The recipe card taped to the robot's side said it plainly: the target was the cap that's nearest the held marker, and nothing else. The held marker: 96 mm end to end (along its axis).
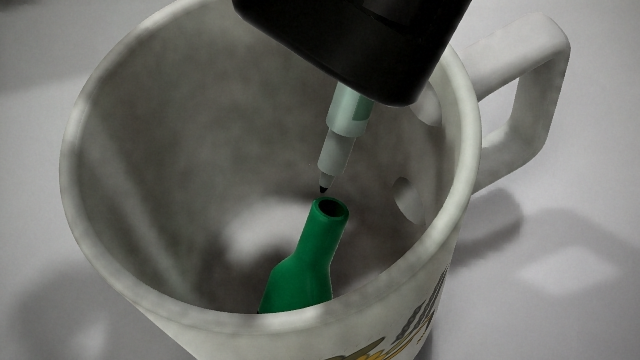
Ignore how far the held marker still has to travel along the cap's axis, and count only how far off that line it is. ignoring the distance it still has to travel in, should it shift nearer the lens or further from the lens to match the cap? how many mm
further from the lens, 1.3 mm
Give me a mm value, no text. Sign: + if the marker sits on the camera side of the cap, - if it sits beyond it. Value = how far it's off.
1.3
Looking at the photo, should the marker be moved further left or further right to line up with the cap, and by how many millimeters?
Further right, 3.7 mm
